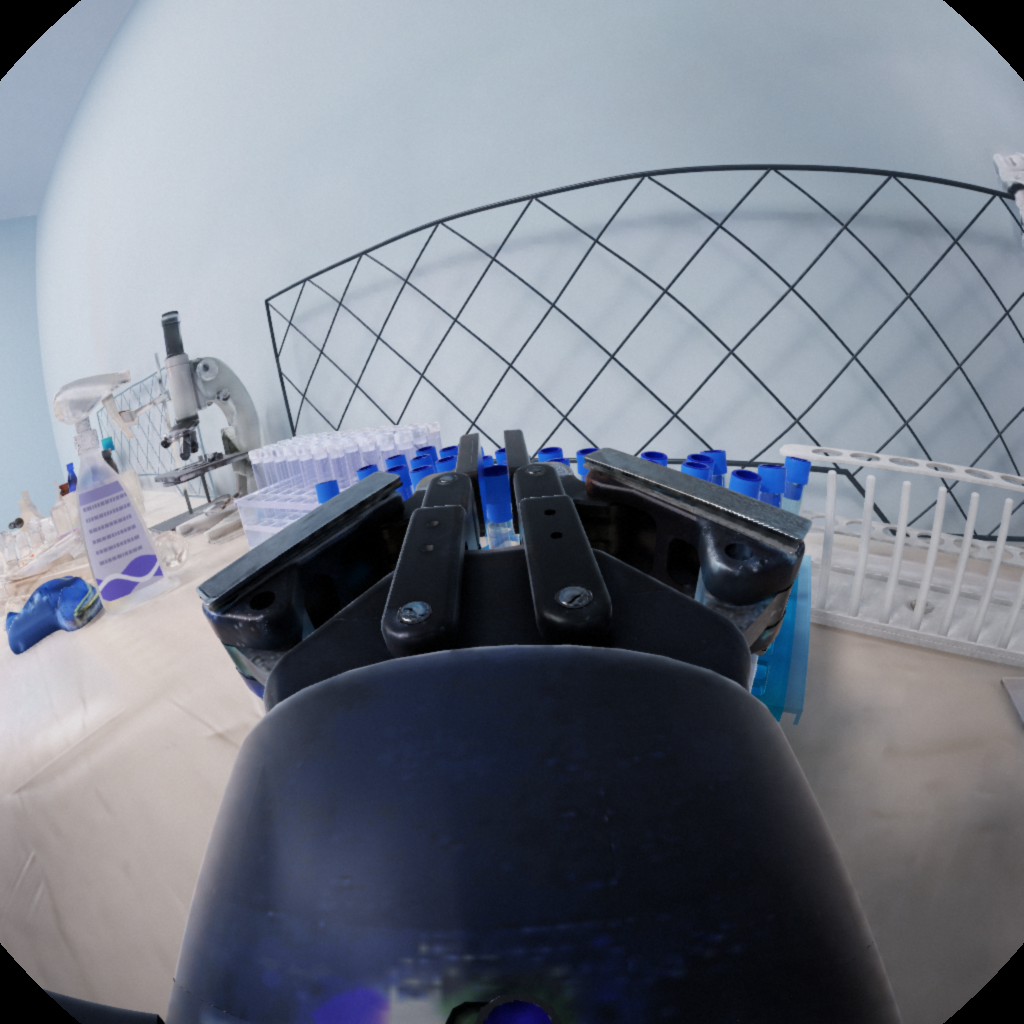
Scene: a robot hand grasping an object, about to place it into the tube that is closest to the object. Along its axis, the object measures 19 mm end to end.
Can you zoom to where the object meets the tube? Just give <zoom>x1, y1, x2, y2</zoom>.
<zoom>450, 440, 550, 540</zoom>
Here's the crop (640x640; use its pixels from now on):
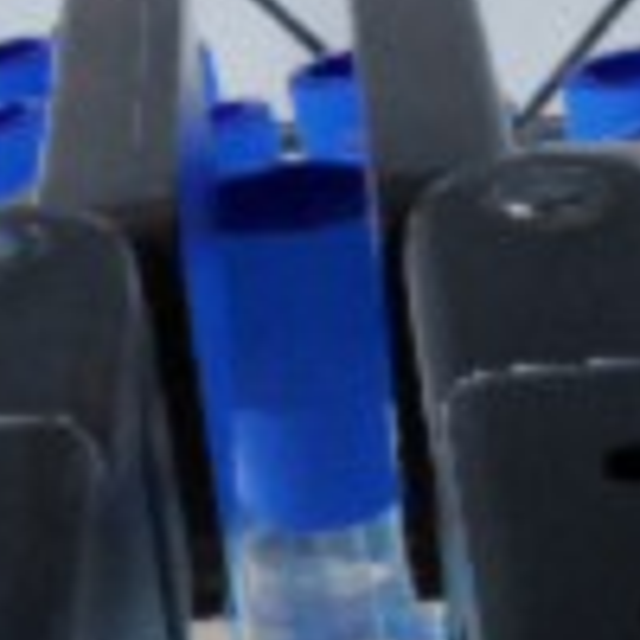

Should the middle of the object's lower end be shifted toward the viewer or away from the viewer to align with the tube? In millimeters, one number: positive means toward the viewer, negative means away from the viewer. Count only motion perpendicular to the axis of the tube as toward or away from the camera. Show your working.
Lower end at (327, 499), tube at (331, 542)
Gap along the axis ≈ 2.7 mm
Pushed straight in, it lands at (333, 542)
Its miss has a component of 0.4 px toward the viewer
Scale that way ≈ 6.01 px/mm
Offset = 0.4 / 6.01 = 0.1 mm
Answer: -0.1

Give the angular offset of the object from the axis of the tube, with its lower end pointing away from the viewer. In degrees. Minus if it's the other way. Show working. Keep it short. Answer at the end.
If it were straight, the object would be seen about 70° from end-on
It's seen about 67° from end-on
Its upper end leans 70 - 67 = 3° toward the viewer, so its lower end points away from the viewer
Answer: +3
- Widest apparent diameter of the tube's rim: 168 px
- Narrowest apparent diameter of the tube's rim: 59 px
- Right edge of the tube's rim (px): (415, 531)
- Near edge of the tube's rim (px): (335, 573)
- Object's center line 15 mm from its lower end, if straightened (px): (294, 253)
